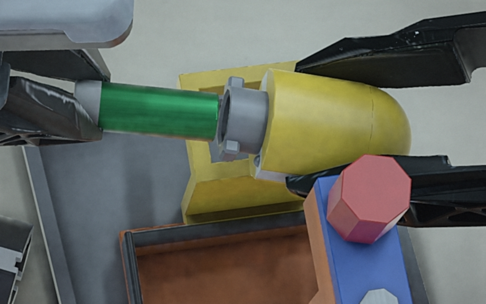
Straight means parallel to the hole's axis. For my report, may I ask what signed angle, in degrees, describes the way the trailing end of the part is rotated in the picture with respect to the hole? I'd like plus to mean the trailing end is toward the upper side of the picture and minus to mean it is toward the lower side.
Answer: -3°
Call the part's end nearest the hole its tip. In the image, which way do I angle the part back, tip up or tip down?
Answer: Tip down
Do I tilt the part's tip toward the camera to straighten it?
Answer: No.
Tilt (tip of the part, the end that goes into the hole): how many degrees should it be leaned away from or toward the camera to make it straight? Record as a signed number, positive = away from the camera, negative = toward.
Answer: 4°
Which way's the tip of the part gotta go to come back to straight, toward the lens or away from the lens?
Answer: Away
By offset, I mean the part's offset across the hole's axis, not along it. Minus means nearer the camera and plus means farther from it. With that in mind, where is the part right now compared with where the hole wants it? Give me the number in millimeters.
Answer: -5.3 mm
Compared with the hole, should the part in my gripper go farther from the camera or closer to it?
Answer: It should go farther from the camera.
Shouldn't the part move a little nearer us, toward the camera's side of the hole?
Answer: No
